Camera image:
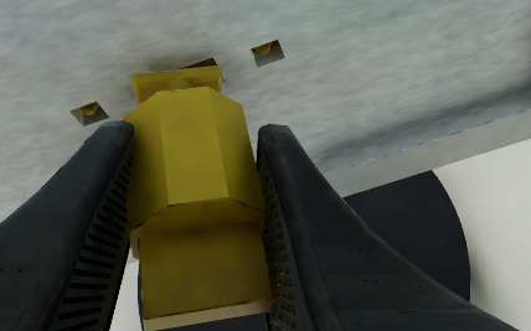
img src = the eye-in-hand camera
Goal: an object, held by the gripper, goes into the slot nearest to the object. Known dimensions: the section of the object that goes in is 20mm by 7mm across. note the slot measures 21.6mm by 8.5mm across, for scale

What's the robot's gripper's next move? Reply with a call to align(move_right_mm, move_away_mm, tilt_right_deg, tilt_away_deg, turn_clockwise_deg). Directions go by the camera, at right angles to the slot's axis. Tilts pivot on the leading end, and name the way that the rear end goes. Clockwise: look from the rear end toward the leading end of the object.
align(-0.1, 6.2, 0, -1, -20)
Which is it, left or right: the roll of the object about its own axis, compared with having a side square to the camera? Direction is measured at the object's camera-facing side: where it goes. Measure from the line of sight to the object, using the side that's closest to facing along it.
Right
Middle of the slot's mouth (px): (177, 84)
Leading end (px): (176, 76)
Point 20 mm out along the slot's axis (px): (186, 154)
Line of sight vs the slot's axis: 50°
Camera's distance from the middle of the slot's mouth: 14.5 cm
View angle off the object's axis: 50°
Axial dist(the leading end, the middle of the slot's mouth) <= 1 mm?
No
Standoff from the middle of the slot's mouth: 2.9 mm
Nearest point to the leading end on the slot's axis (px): (178, 93)
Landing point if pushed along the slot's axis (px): (175, 67)
